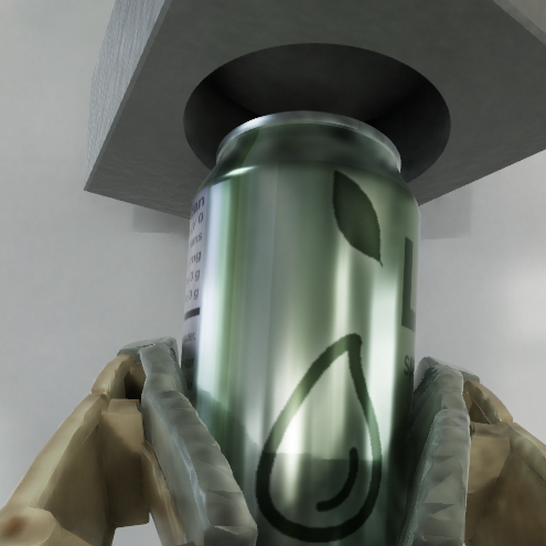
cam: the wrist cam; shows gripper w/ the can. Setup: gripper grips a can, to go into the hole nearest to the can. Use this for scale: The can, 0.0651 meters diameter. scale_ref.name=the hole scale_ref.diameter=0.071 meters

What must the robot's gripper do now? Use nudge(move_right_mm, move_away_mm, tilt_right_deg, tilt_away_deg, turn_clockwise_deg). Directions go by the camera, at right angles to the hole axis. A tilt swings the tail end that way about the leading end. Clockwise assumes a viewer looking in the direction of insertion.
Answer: nudge(1.6, -8.2, 0, 0, 0)
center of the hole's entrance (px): x=314, y=145
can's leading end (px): x=307, y=167
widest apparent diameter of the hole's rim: 266 px
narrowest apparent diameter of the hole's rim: 159 px
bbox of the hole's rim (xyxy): [184, 44, 449, 202]
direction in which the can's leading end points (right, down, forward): [0.05, -1.00, 0.05]
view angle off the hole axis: 59°
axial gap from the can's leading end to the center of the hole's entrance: 2.1 mm
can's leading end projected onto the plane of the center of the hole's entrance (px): x=308, y=160
